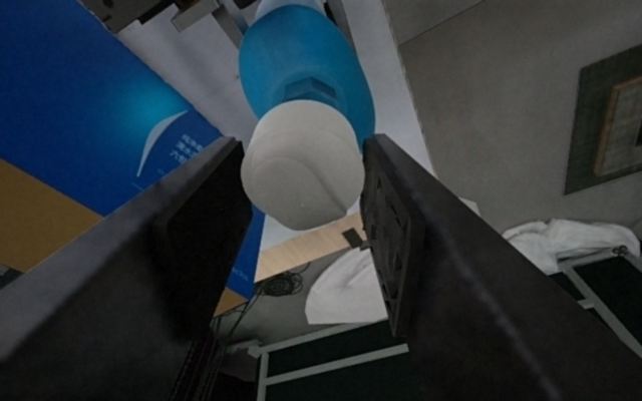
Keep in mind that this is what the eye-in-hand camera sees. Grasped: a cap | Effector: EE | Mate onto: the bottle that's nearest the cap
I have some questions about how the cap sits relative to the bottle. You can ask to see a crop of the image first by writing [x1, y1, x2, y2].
[190, 50, 390, 250]
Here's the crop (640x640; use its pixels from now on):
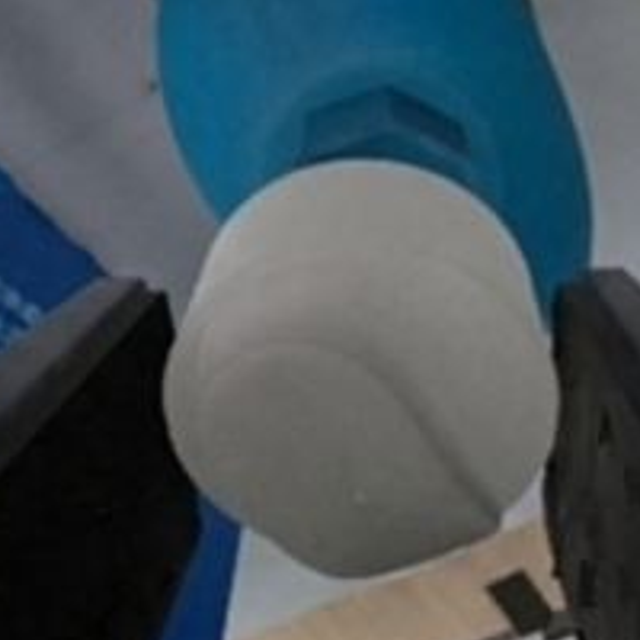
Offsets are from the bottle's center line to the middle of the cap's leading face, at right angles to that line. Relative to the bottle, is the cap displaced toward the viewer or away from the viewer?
Toward the viewer
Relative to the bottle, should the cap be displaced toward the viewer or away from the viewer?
Away from the viewer
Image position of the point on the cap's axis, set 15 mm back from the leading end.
(363, 420)
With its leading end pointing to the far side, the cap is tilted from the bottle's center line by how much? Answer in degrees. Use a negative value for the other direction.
-2
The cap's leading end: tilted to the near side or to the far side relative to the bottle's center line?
Near side
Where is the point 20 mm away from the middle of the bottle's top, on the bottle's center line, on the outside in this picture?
(386, 321)
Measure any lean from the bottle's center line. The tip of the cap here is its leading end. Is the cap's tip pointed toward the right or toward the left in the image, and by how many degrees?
Toward the right, 2°
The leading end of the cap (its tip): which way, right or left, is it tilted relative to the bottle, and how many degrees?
Right, 2°
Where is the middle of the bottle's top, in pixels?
(382, 235)
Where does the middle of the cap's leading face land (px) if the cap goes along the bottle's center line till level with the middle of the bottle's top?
(366, 217)
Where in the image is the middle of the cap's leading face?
(367, 322)
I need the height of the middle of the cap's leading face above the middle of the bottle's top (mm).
24
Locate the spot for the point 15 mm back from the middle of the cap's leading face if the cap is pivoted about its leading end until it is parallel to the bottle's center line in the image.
(369, 414)
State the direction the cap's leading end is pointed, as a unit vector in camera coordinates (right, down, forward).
[-0.01, -0.67, 0.75]
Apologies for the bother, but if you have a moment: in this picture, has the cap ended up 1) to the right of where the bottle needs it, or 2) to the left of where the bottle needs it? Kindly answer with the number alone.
2
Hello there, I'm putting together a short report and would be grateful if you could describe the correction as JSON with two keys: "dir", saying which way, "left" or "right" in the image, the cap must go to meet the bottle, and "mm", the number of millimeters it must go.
{"dir": "right", "mm": 2}
